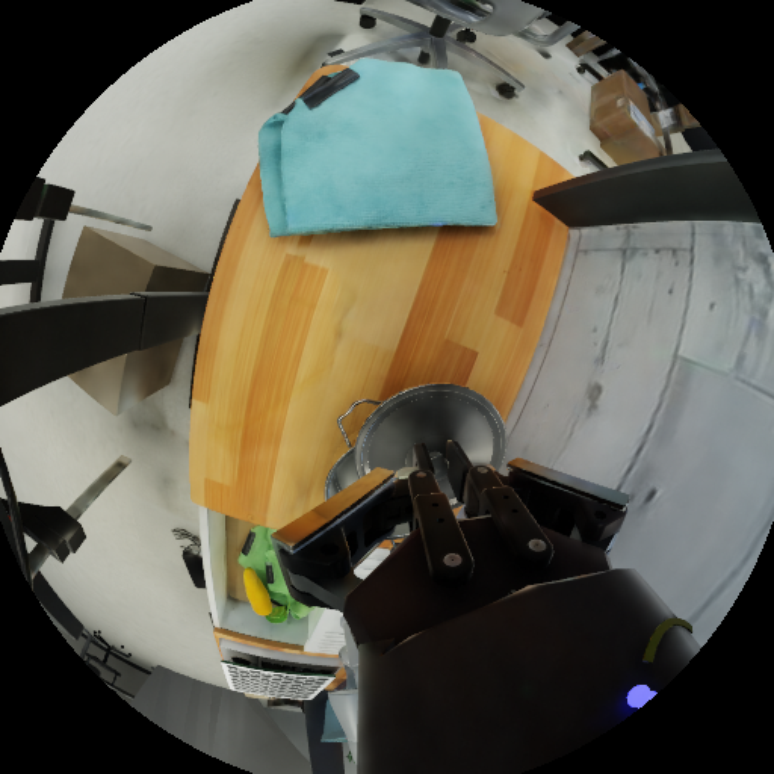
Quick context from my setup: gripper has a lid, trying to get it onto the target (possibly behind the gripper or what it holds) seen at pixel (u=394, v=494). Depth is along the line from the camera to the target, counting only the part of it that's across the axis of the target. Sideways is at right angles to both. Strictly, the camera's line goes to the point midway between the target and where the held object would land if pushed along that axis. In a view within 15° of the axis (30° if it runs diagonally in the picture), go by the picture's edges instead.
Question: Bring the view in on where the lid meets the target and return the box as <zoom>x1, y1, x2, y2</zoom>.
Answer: <zoom>230, 250, 590, 610</zoom>
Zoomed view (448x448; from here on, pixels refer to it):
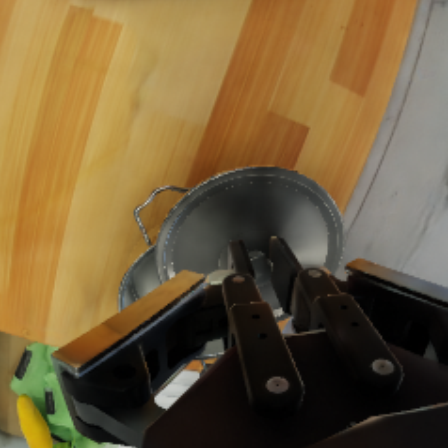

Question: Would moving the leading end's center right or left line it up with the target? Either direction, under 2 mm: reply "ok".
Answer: left

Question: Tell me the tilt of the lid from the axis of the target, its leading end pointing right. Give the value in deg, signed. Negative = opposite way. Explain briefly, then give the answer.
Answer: Leading end at x=252, y=256
10 mm back along its center line: x=256, y=267
If it were straight, that would be at x=258, y=266
The difference has a component of 2.7 px left
At about 2.06 px/mm, that's 2.7 / 2.06 = 1.3 mm
Its rear end leans asin(1.3 / 10) = 7° that way, so its leading end points right
Answer: 7

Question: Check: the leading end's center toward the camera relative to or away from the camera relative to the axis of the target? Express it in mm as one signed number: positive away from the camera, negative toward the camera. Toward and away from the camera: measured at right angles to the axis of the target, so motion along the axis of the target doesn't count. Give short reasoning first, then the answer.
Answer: Leading end at x=252, y=256, target at x=205, y=304
Gap along the axis ≈ 7.9 mm
Pushed straight on, it lands at x=248, y=248
Its miss has a component of 35.1 px toward the camera
Scale that way ≈ 1.44 px/mm
Offset = 35.1 / 1.44 = 24.4 mm
Answer: -24.4
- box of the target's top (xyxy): [117, 227, 286, 361]
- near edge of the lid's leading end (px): x=222, y=170
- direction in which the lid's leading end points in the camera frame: [-0.02, -0.33, 0.94]
